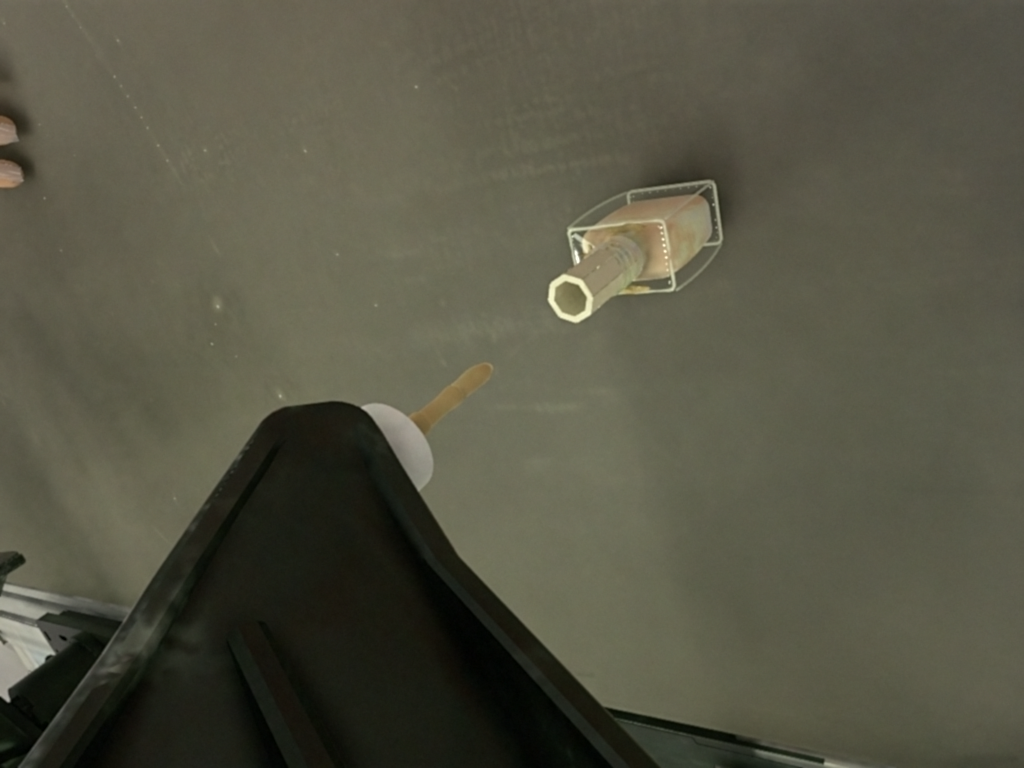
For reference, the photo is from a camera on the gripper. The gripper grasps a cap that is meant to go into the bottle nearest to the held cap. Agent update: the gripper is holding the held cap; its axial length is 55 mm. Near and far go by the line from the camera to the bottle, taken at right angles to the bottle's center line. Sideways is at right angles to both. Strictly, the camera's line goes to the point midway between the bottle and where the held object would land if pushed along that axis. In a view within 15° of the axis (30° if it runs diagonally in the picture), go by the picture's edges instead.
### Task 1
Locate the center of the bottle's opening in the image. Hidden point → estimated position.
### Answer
[570, 298]

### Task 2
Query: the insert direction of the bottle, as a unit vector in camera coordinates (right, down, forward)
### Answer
[0.51, -0.44, 0.73]

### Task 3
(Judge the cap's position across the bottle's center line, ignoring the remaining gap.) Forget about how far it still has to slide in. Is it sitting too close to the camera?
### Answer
Yes

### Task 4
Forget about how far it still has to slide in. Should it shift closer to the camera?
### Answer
No

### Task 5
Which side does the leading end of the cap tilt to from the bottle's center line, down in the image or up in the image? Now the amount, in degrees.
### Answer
Up, 1°

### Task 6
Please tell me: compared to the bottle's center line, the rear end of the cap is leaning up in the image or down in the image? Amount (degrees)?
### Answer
Down, 1°

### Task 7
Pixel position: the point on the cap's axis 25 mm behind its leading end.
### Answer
[400, 439]

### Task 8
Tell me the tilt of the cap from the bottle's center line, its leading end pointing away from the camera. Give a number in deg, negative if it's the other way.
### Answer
0

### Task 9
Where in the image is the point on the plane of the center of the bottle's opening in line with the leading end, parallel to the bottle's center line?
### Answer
[585, 289]

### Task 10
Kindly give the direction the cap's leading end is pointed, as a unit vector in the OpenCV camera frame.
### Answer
[0.50, -0.46, 0.74]
